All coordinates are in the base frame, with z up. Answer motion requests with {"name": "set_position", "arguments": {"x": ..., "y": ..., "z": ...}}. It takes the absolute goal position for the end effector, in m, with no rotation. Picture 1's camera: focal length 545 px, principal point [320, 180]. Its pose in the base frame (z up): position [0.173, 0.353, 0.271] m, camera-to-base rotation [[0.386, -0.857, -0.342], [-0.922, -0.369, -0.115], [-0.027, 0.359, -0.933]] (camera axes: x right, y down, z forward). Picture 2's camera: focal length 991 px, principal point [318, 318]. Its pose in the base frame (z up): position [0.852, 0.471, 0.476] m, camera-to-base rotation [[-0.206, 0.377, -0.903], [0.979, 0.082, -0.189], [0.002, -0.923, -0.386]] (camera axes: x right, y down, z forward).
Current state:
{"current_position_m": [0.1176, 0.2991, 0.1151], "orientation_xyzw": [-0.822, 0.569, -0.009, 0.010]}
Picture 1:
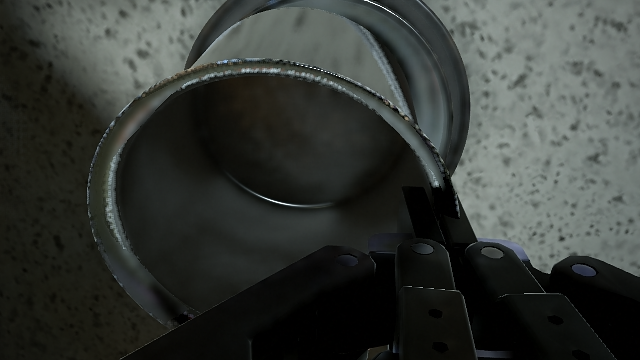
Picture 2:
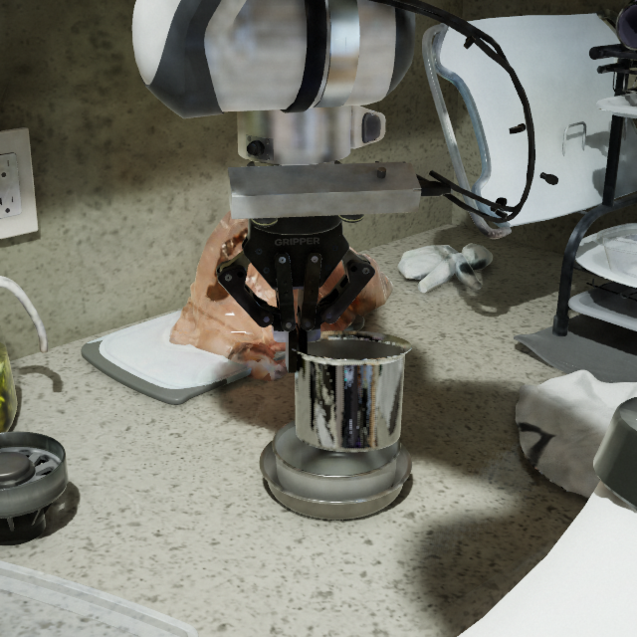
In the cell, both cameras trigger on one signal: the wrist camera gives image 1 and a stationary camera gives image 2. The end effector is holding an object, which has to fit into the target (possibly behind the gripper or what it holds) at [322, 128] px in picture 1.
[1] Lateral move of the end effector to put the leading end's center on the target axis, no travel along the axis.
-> {"name": "set_position", "arguments": {"x": 0.1140, "y": 0.2885, "z": 0.1151}}

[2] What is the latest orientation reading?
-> [-0.822, 0.569, -0.009, 0.010]
